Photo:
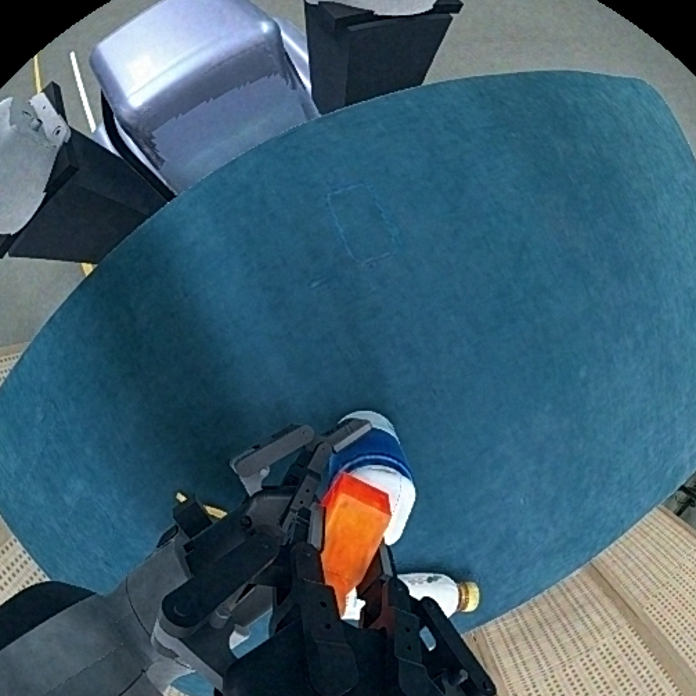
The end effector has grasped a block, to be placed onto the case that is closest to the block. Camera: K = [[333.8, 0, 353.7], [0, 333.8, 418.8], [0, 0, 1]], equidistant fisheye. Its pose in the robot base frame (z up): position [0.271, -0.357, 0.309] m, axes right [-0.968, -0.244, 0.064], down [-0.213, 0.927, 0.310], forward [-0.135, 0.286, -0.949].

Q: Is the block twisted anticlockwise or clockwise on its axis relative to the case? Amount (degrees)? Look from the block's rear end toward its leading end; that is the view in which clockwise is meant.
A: clockwise, 17°

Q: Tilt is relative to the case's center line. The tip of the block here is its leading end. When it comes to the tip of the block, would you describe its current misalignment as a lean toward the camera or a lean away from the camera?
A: Toward

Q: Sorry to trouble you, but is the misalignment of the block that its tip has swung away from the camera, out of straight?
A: No

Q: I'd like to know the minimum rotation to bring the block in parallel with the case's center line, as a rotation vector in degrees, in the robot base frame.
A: [6, -2, 0]

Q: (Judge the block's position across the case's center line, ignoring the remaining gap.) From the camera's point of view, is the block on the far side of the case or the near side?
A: The near side

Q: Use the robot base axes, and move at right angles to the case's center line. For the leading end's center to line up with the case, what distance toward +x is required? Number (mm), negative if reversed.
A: -25.5

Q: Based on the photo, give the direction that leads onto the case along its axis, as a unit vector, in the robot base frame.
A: [0.00, 0.00, -1.00]

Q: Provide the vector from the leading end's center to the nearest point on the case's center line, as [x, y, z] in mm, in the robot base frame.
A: [-25.5, 1.7, 0.0]

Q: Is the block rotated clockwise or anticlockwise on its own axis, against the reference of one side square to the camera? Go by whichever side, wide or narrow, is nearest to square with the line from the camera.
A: clockwise
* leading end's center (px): (338, 519)
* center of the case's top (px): (377, 518)
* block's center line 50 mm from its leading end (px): (335, 586)
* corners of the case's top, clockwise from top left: (359, 486), (412, 495), (392, 546), (343, 539)
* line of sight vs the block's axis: 40°
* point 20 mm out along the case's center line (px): (381, 537)
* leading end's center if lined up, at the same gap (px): (379, 528)
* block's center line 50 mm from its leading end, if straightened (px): (341, 580)
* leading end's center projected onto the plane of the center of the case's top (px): (338, 509)
